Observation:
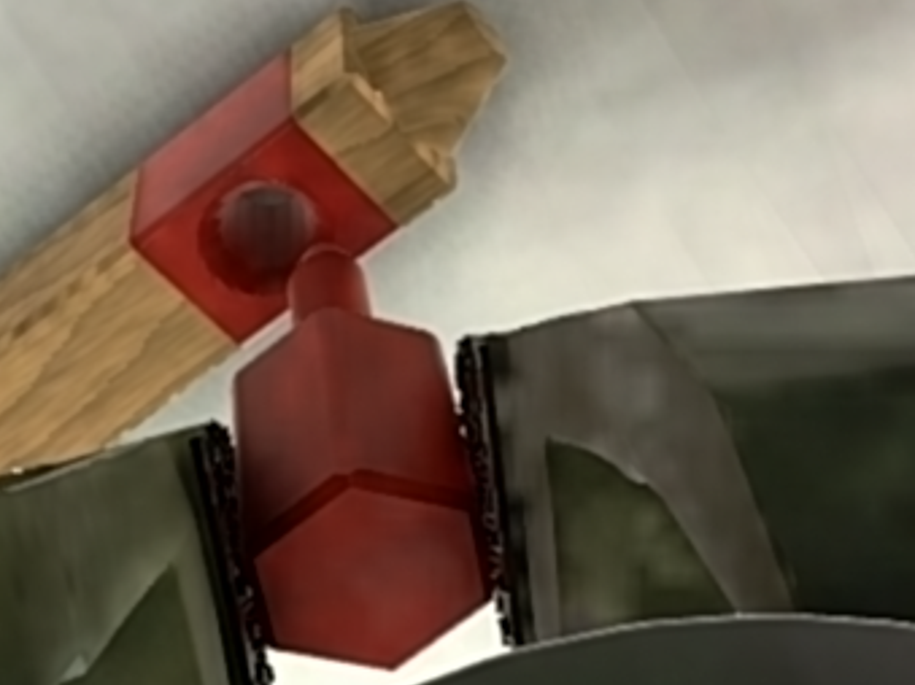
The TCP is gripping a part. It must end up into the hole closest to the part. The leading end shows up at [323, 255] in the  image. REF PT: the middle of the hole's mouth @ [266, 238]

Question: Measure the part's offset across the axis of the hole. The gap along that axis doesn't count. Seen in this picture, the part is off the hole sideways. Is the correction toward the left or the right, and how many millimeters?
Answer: Toward the left, 5.1 mm
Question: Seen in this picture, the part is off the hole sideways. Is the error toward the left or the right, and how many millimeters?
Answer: Toward the right, 5.1 mm
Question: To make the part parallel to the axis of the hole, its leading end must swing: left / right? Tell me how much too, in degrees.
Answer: 3.6° right
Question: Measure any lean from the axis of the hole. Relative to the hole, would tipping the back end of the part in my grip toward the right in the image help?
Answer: No
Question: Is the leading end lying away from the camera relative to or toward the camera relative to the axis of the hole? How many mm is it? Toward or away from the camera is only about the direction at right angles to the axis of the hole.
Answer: 0.0 mm
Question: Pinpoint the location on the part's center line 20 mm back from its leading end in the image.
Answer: [342, 383]
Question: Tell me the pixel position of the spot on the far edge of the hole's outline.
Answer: [267, 291]
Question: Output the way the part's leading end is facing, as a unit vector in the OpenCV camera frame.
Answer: [-0.16, -0.46, 0.87]
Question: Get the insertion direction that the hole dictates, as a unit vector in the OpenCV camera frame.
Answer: [-0.10, -0.46, 0.88]
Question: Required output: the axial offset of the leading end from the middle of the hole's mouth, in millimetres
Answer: 3.3
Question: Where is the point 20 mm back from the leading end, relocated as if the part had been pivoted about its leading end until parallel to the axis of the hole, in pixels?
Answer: [326, 382]
